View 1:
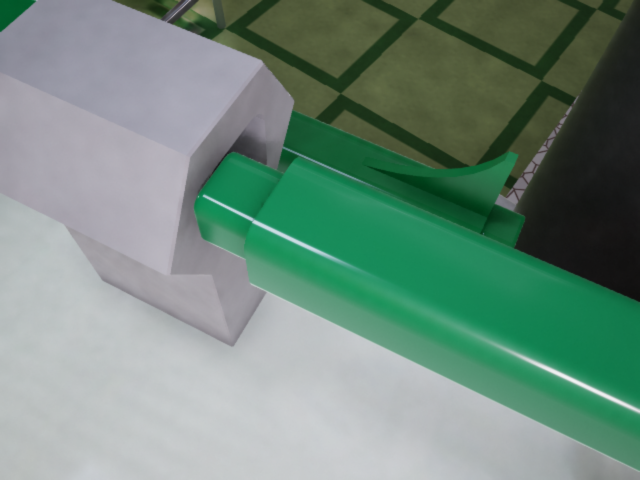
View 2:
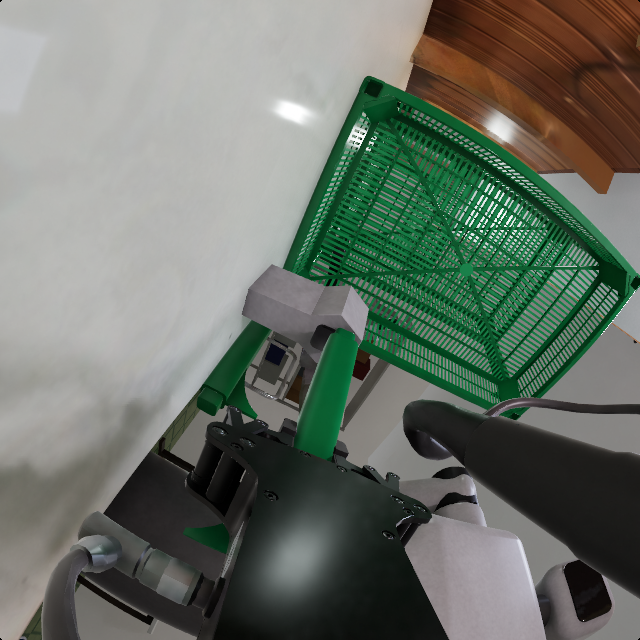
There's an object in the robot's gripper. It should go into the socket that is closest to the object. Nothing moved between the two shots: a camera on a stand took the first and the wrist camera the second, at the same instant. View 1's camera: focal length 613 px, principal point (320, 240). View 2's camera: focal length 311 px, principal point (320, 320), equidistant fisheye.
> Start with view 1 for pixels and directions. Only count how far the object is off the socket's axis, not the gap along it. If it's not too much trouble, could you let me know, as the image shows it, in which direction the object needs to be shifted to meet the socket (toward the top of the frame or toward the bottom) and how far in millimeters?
Toward the top of the frame, 5.0 mm
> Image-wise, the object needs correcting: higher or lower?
Higher
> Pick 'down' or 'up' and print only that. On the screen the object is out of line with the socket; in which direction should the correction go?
up
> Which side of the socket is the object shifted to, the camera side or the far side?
The camera side, 13.8 mm.
